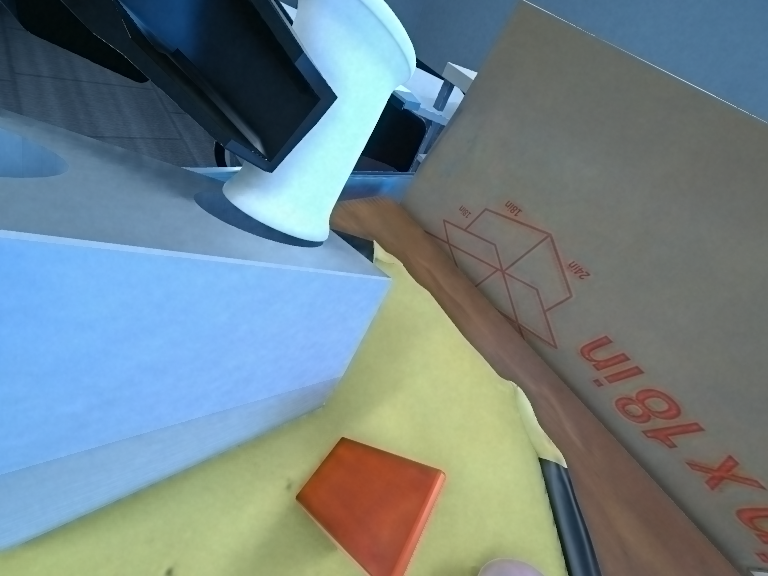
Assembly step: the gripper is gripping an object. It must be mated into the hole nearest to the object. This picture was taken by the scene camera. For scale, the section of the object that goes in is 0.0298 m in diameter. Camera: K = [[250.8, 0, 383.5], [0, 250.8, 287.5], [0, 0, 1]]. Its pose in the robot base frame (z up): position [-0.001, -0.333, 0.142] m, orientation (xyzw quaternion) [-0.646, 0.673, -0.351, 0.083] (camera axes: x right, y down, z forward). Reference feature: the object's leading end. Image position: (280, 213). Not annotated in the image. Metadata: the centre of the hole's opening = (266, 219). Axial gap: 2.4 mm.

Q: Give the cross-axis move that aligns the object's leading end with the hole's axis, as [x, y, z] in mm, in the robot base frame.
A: [-1.8, 2.8, 1.6]

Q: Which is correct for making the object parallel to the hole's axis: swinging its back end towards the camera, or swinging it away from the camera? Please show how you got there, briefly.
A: Leading end at (280, 213)
30 mm back along its center line: (325, 109)
If it were straight, that would be at (316, 104)
The difference has a component of 1.0 px towards the camera
At about 0.63 px/mm, that's 1.0 / 0.63 = 1.6 mm
Its back end leans asin(1.6 / 30) = 3° that way, so its leading end points away from the camera
Answer: away

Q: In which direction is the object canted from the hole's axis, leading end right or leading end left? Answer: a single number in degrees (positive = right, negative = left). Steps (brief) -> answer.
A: Leading end at (280, 213)
30 mm back along its center line: (325, 109)
If it were straight, that would be at (316, 104)
The difference has a component of 10.4 px right
At about 4.43 px/mm, that's 10.4 / 4.43 = 2.3 mm
Its back end leans asin(2.3 / 30) = 4° that way, so its leading end points left
Answer: -4

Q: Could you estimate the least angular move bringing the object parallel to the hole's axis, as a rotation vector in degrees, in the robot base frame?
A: [-4, 3, 3]

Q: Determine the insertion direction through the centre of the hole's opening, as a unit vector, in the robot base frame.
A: [-0.44, 0.22, -0.87]

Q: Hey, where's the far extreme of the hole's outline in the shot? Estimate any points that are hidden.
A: (271, 207)

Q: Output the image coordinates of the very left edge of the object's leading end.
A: (223, 187)

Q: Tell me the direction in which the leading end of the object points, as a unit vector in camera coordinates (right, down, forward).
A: [-0.52, 0.79, 0.32]

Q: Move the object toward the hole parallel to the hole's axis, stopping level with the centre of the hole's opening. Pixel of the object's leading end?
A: (277, 221)
